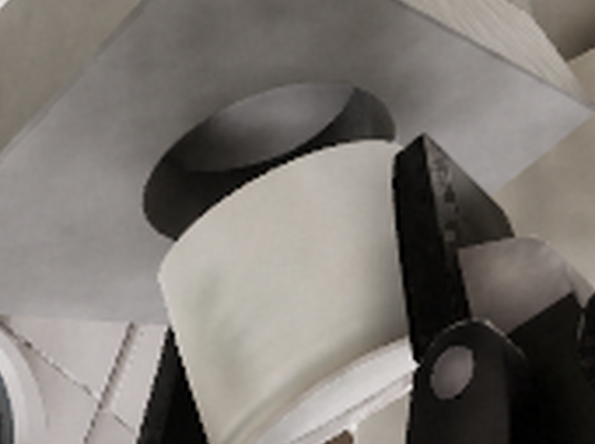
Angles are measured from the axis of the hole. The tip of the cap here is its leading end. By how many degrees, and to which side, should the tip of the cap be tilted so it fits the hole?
4° to the right
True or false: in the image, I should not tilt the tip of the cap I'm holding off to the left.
True
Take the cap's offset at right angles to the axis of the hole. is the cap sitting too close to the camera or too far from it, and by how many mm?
too close to the camera, 2 mm
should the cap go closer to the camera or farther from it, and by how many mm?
farther from the camera, 2 mm
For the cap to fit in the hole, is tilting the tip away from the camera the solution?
Yes
